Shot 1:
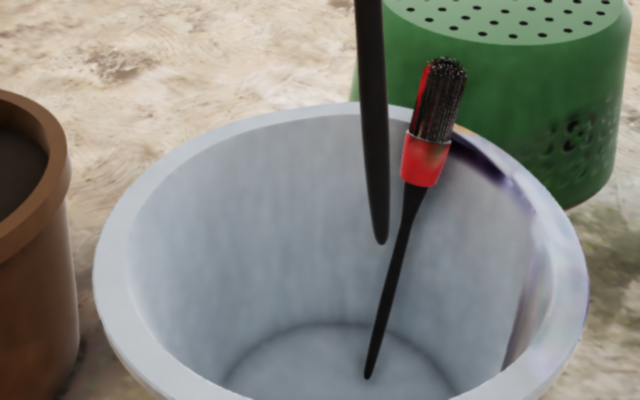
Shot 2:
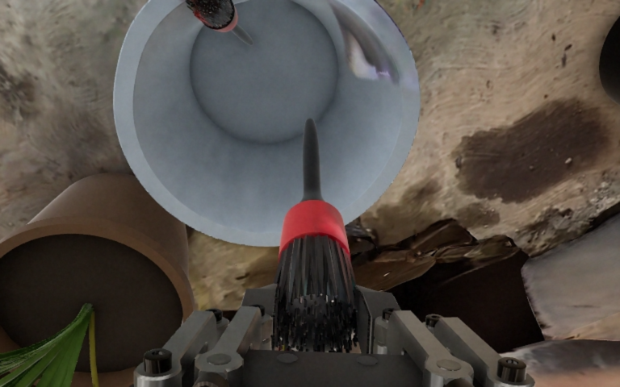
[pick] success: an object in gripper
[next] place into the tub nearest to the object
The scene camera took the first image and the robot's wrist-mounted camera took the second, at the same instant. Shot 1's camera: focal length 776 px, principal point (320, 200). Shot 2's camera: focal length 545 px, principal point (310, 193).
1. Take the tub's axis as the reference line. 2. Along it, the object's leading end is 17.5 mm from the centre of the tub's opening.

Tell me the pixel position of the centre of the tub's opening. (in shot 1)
(342, 238)
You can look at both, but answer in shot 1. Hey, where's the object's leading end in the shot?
(381, 241)
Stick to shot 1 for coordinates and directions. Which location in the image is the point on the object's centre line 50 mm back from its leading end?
(376, 144)
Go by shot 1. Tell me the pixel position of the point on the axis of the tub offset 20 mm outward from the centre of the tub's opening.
(343, 205)
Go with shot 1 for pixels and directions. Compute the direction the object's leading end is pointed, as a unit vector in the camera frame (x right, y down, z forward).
[0.09, 0.81, 0.58]
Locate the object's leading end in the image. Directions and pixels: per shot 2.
(309, 120)
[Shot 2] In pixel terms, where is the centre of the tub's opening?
(271, 116)
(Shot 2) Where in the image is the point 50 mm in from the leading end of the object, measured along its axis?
(311, 148)
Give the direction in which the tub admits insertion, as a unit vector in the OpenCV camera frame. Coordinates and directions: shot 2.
[-0.11, -0.45, 0.89]
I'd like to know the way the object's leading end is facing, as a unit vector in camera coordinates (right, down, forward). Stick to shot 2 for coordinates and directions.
[-0.01, -0.49, 0.87]
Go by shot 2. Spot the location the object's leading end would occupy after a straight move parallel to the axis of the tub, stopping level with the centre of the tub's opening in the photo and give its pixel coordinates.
(307, 113)
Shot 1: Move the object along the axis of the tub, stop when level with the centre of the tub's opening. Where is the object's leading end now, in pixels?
(379, 271)
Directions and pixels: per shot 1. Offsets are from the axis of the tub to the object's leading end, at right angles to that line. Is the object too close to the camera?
Yes.
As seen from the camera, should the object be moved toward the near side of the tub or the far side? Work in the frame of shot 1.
far
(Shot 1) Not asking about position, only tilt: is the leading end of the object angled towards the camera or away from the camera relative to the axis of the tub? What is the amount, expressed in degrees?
towards, 3°
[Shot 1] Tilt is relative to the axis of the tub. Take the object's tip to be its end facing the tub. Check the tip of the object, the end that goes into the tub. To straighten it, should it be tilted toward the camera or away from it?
Away from it
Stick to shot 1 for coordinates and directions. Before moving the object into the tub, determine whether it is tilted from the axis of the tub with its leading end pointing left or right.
right
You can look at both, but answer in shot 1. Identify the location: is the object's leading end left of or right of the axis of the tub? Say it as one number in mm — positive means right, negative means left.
+18
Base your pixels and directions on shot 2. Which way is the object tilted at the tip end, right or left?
Right
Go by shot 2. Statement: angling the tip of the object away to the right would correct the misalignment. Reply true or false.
false
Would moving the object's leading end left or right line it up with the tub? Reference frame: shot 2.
left
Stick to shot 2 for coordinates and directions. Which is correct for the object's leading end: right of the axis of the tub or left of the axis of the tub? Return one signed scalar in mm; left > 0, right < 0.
-27
